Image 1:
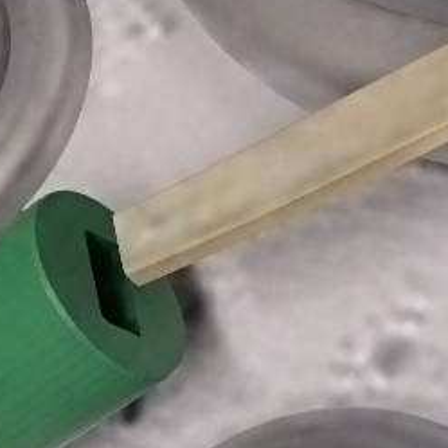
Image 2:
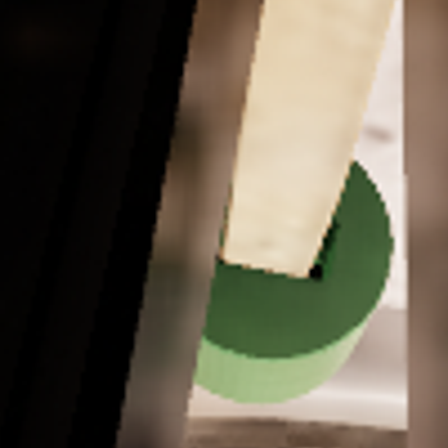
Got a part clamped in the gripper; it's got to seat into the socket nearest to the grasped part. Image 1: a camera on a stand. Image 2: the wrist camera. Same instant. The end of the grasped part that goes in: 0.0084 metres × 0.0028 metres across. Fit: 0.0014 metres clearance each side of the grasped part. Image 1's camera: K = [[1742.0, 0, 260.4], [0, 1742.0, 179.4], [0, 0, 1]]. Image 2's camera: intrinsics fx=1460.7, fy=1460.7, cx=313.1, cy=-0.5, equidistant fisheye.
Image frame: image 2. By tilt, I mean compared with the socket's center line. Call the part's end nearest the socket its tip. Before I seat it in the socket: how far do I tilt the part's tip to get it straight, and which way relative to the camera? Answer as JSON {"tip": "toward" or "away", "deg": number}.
{"tip": "away", "deg": 12}
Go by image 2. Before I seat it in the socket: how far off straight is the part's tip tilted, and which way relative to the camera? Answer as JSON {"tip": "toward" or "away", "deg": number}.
{"tip": "toward", "deg": 12}
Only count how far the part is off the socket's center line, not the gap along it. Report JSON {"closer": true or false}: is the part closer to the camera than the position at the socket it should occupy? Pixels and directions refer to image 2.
{"closer": true}
